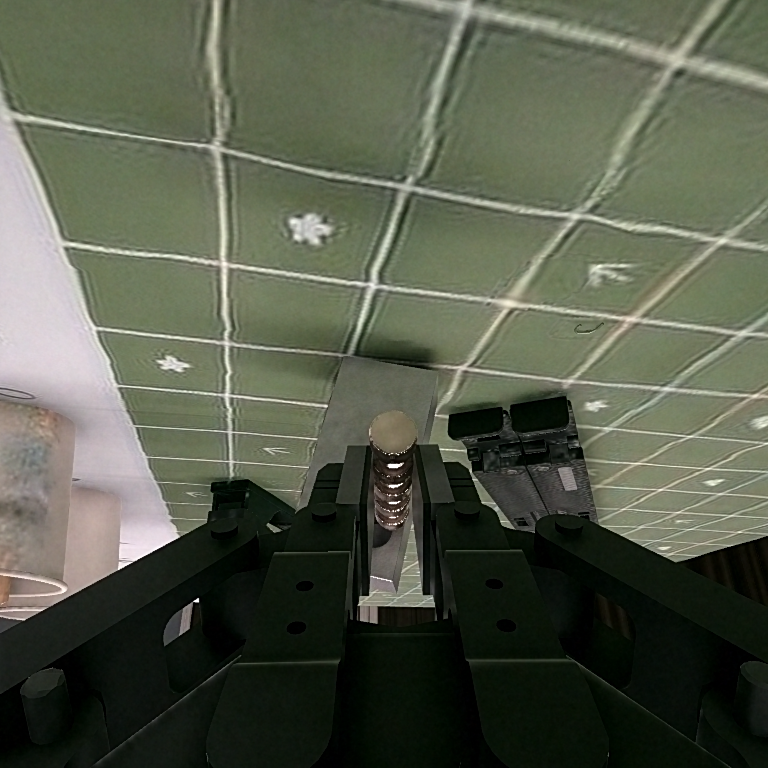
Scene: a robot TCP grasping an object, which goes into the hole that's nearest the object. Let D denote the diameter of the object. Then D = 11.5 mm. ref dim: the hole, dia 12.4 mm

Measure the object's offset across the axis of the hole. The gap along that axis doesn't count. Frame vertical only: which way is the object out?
Toward the top

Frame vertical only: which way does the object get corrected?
Toward the bottom

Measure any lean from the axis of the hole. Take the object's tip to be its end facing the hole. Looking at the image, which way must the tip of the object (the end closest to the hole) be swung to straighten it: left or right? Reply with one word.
right

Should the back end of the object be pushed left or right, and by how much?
Left, 4°

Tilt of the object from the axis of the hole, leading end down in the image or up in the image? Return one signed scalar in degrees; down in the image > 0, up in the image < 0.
1

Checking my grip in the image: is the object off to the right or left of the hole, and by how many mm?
Right, 6.2 mm

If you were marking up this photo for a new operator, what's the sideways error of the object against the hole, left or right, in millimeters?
Right, 6.2 mm

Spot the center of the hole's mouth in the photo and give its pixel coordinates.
[374, 530]

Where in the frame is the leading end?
[392, 520]

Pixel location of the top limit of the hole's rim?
[374, 512]

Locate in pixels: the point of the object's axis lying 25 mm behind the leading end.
[392, 499]

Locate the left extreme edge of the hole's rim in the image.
[357, 530]

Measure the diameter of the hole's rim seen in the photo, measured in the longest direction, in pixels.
35

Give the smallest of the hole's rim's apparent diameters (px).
34

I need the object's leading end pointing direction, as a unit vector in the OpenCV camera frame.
[0.01, 0.47, 0.88]

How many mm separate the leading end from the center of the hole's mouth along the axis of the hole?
Unclear from nearly end-on: roughly 0 to 16 mm. A side view would settle it.

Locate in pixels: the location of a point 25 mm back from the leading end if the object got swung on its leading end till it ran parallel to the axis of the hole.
[387, 500]

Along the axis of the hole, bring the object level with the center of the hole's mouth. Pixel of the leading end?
[392, 520]
